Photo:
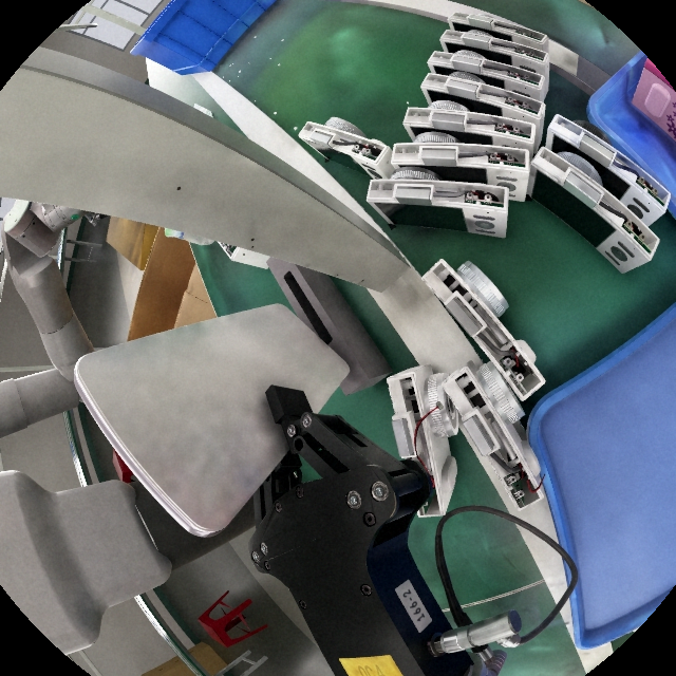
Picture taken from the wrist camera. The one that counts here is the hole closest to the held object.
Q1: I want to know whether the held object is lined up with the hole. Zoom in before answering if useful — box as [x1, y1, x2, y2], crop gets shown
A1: [10, 220, 400, 610]
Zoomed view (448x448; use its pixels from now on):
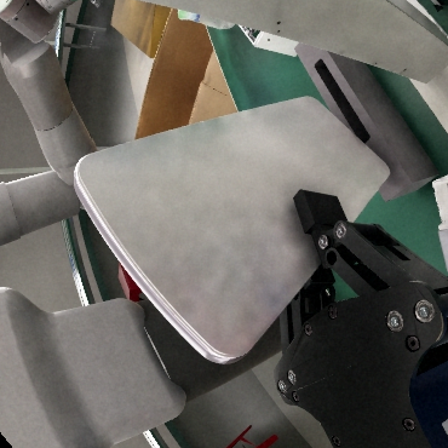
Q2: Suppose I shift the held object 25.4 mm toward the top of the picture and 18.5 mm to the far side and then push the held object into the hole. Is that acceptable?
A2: Not yet. Tilt the held object's back end 11° toward the top of the picture and 14° to the far side, pivoting on its leading end. Turn it 9° clockwise, as seen from its back end. Then make that move, and guide it straight in.
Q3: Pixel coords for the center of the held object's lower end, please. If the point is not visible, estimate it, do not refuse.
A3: (348, 135)
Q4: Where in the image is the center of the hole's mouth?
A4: (340, 98)
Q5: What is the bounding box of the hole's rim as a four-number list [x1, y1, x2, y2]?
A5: [313, 57, 371, 145]
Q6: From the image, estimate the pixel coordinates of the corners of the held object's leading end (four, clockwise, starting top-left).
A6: (316, 97), (389, 165), (381, 173), (309, 106)
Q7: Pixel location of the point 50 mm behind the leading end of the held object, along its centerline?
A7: (315, 154)
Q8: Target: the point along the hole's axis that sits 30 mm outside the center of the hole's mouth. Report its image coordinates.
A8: (313, 94)
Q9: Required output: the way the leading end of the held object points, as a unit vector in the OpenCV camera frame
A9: [0.28, -0.21, 0.94]
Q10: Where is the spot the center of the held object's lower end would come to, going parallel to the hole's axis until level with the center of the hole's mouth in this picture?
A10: (358, 135)
